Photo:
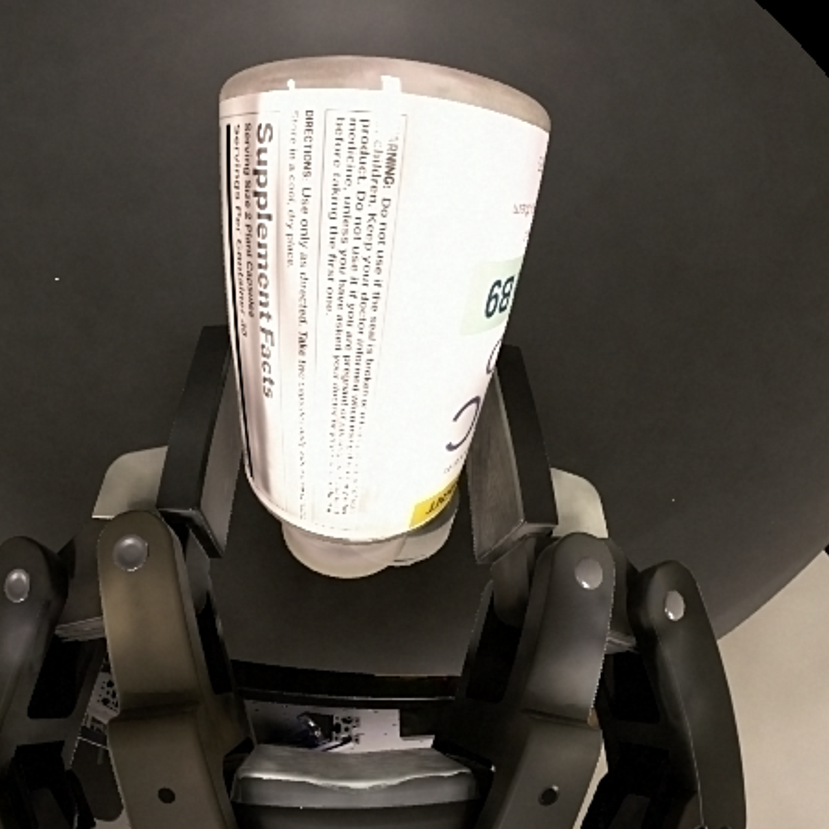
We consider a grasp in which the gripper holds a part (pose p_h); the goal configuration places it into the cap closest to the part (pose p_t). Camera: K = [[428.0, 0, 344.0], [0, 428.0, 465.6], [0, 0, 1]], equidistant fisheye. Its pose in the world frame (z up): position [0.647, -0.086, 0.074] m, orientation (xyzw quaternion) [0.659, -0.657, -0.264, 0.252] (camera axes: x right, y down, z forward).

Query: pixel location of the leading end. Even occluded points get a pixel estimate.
(345, 524)
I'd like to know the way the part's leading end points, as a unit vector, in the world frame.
[-1.00, 0.06, -0.02]
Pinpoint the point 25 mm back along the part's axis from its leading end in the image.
(351, 459)
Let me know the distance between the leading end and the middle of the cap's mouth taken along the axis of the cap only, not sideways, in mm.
4.1
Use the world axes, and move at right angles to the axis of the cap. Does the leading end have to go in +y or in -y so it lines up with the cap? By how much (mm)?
16.3 mm -y
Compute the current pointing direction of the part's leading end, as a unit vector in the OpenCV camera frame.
[-0.06, 0.72, 0.69]
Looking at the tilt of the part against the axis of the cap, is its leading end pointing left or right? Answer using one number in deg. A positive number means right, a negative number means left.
-4
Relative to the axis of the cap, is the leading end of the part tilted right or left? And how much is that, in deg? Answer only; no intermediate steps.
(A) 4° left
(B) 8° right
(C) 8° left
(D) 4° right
A
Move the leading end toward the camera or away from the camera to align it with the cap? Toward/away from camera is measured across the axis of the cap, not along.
Away
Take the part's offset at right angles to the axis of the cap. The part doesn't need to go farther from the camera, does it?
Yes, it does.
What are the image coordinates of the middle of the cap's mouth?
(397, 487)
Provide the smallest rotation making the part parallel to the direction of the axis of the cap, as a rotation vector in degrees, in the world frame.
[0, 1, 4]
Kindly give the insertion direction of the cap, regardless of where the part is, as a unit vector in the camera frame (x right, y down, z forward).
[0.00, 0.73, 0.68]
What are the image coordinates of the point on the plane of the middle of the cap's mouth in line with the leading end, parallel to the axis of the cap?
(345, 533)
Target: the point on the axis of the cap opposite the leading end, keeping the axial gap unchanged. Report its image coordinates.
(398, 478)
